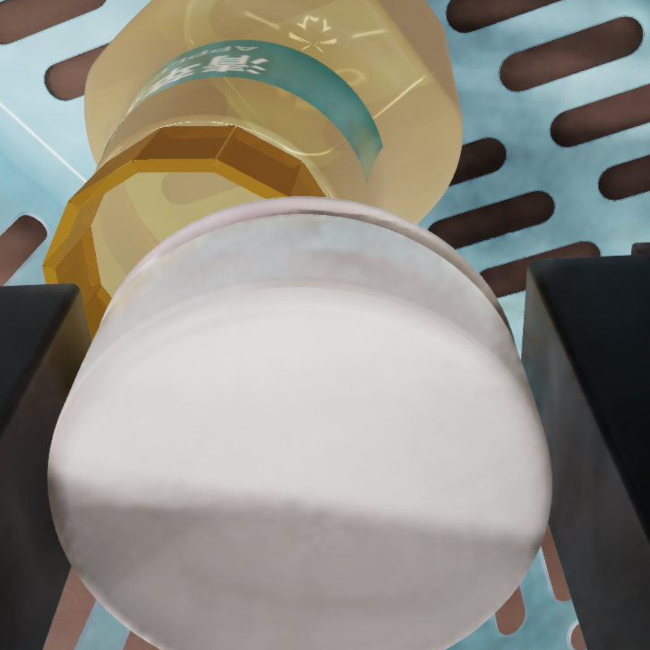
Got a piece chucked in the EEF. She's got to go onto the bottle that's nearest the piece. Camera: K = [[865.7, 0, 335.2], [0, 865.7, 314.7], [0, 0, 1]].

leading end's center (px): x=306, y=395
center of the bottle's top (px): x=190, y=299
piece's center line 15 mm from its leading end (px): x=301, y=501
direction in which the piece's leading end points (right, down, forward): [0.00, -0.46, 0.89]
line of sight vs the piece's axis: 33 degrees
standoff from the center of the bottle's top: 17.2 mm
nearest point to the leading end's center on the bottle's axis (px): x=151, y=382
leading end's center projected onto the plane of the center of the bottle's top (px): x=321, y=310
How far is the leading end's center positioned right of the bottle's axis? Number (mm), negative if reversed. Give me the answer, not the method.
14.0
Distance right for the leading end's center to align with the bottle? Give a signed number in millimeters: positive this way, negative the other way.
-14.0
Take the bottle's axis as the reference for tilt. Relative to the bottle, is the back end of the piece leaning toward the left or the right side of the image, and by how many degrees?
Toward the right side, 4 degrees
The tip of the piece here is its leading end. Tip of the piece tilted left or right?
Left
